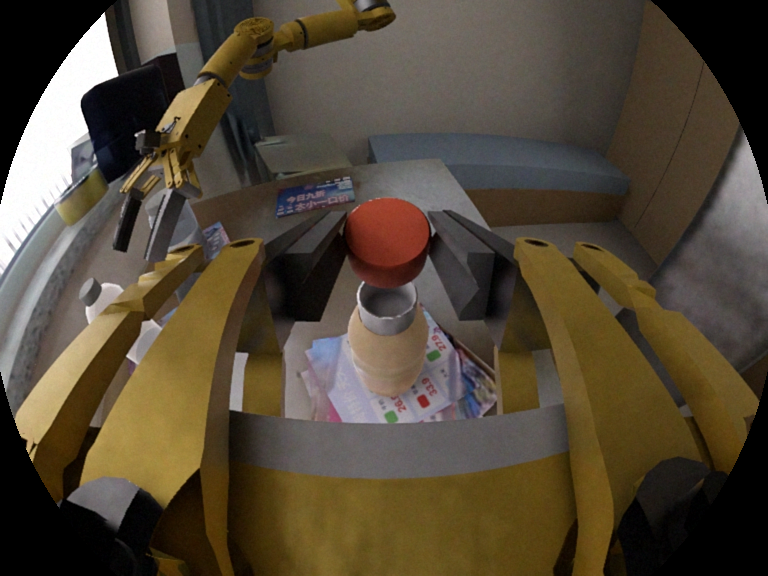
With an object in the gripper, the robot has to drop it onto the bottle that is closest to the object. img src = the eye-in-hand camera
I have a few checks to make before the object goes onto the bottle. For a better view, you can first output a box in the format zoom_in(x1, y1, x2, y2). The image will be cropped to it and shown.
zoom_in(290, 130, 470, 310)
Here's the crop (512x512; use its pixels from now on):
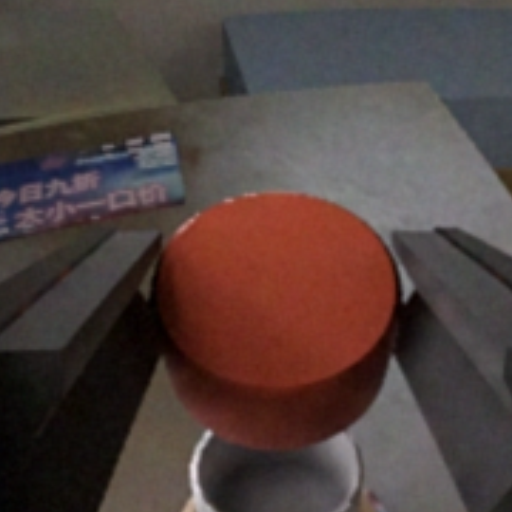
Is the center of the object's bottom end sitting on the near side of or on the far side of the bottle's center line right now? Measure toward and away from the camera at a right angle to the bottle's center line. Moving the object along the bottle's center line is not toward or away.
Far side
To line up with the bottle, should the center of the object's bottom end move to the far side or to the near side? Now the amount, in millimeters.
Near side, 2.5 mm
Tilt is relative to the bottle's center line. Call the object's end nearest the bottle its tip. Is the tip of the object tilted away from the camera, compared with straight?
Yes
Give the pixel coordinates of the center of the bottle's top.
x=277, y=467
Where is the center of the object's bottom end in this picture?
x=277, y=346
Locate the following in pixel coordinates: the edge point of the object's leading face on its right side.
x=389, y=345
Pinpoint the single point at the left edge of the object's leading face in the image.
x=165, y=348
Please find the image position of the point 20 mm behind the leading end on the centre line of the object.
x=275, y=281
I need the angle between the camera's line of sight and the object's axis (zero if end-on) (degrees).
30 degrees
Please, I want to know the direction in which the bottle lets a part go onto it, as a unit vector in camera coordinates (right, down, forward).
[0.02, 0.62, 0.79]
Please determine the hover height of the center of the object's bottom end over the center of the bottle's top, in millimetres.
32.4 mm
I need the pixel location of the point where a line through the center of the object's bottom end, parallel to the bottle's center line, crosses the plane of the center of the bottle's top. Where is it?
x=278, y=457
